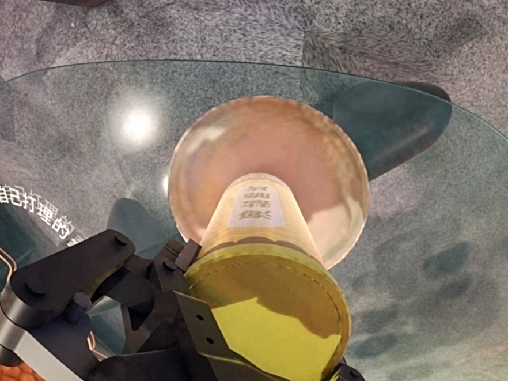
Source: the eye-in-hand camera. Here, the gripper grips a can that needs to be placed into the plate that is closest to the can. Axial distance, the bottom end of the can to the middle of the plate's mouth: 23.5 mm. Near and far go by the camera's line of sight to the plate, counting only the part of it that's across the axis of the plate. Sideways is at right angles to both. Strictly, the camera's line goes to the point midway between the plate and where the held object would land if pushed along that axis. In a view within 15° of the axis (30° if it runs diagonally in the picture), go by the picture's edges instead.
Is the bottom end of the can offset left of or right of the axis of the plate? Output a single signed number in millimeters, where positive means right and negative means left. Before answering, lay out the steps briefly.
Leading end at (257,210), plate at (264,200)
Gap along the axis ≈ 23.5 mm
Pushed straight in, it lands at (262,200)
Its miss has a component of 1.7 px left
Scale that way ≈ 1.06 px/mm
Offset = 1.7 / 1.06 = 1.6 mm
Answer: -1.6

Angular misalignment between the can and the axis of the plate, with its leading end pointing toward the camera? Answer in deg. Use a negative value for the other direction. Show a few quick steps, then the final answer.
Leading end at (257,210)
50 mm back along its center line: (257,226)
If it were straight, that would be at (246,236)
The difference has a component of 12.9 px toward the camera
At about 1.14 px/mm, that's 12.9 / 1.14 = 11.3 mm
Its back end leans asin(11.3 / 50) = 13° that way, so its leading end points away from the camera
Answer: -13

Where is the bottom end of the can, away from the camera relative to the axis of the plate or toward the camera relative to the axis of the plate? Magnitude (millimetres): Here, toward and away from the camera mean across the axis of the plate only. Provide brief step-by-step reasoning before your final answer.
Leading end at (257,210), plate at (264,200)
Gap along the axis ≈ 23.5 mm
Pushed straight in, it lands at (262,200)
Its miss has a component of 0.7 px away from the camera
Scale that way ≈ 0.96 px/mm
Offset = 0.7 / 0.96 = 0.7 mm
Answer: 0.7 mm away

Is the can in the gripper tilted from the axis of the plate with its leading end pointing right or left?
Left

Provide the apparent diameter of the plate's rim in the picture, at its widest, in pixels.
199

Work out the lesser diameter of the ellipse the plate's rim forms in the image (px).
181

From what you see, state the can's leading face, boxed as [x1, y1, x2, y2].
[219, 172, 296, 246]

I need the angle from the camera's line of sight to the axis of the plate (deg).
24

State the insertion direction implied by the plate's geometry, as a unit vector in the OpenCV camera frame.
[0.17, -0.13, 0.98]
